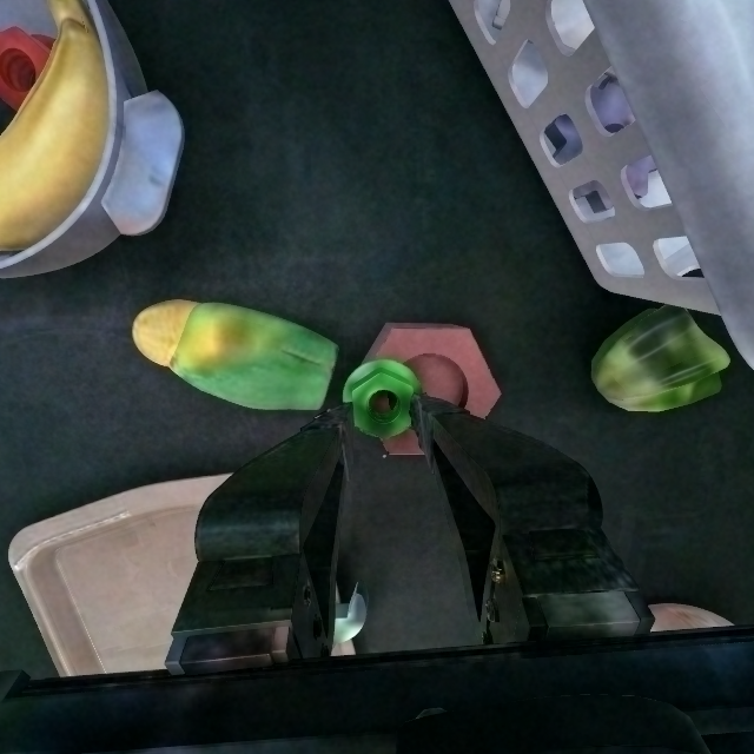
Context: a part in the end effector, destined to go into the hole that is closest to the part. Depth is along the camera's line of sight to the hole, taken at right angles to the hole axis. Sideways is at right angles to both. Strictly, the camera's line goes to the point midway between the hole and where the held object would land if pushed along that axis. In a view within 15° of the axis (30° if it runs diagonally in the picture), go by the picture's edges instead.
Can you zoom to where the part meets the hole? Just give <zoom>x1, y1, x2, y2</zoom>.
<zoom>220, 250, 540, 570</zoom>
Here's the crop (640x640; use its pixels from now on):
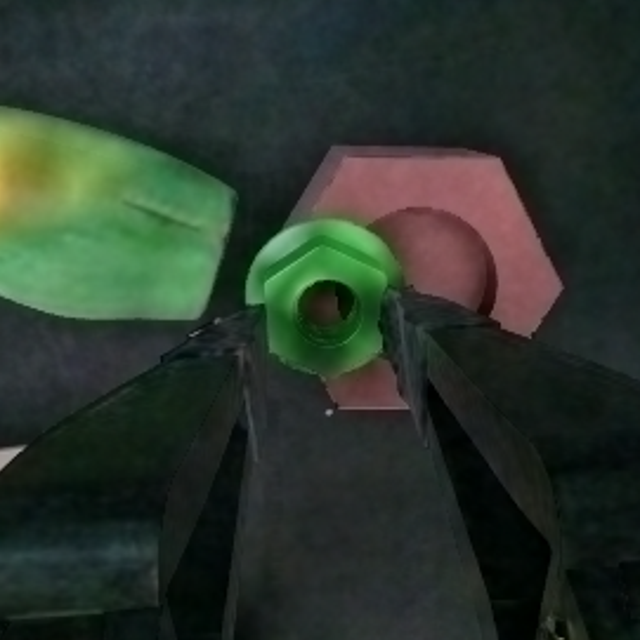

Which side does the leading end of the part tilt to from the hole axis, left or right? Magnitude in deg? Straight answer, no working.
Right, 2.1°
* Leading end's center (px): (325, 297)
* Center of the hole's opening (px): (417, 287)
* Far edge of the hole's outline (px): (453, 354)
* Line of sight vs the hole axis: 18.1°
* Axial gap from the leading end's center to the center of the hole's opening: 1.1 mm
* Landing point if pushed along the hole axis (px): (325, 295)
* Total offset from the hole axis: 19.4 mm
